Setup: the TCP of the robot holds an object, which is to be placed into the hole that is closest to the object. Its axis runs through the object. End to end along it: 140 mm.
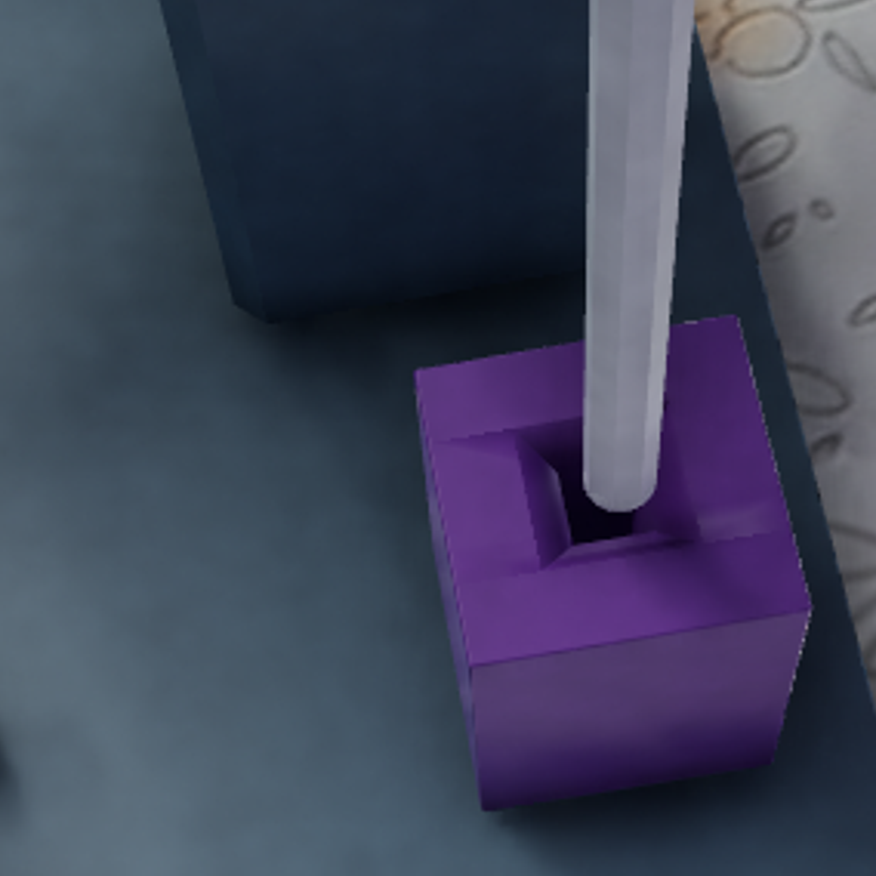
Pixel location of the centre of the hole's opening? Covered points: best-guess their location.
(606, 485)

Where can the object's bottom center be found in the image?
(619, 491)

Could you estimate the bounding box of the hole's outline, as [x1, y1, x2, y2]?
[521, 409, 694, 563]

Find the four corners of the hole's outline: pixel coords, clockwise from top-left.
(521, 434), (663, 409), (694, 538), (547, 563)

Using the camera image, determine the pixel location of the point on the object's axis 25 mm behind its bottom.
(626, 327)

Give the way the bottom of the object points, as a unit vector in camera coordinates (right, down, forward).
[0.12, 0.39, 0.91]

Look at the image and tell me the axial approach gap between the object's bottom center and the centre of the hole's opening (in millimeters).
4.6

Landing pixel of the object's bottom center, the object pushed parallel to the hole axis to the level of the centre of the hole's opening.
(617, 517)

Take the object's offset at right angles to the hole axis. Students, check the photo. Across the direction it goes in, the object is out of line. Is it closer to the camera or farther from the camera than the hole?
Closer

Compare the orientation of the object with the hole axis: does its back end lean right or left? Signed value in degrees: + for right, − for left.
0
